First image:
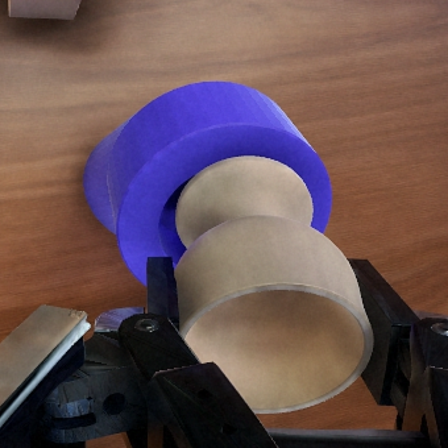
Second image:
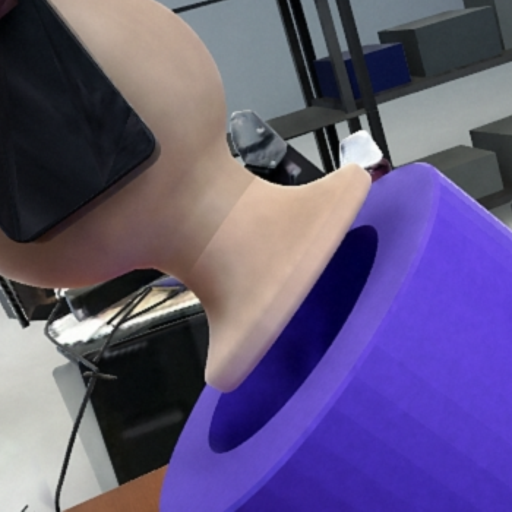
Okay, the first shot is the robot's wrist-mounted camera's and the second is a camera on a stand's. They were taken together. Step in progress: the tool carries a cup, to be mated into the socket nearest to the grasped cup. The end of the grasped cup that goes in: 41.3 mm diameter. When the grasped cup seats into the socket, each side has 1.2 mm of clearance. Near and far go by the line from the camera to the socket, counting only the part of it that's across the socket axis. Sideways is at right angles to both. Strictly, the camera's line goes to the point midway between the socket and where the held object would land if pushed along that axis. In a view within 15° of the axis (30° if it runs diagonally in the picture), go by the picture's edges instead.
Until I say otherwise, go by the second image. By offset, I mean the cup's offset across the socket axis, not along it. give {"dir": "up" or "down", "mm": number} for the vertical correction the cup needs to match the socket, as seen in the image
{"dir": "down", "mm": 7.3}
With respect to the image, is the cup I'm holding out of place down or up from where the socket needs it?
up
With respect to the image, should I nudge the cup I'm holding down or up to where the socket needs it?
down
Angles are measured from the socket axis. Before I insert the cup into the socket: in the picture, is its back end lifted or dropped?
Dropped
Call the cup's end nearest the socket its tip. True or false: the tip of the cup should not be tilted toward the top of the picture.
True
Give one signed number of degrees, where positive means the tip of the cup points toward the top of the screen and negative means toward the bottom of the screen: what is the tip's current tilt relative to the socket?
2.5
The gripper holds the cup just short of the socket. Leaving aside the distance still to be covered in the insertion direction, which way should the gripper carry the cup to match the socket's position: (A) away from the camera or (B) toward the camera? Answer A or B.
A
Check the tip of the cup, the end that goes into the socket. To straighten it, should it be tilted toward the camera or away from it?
Away from it
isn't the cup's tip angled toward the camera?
yes
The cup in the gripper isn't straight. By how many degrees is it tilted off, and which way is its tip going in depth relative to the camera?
8.8°, tip toward the camera
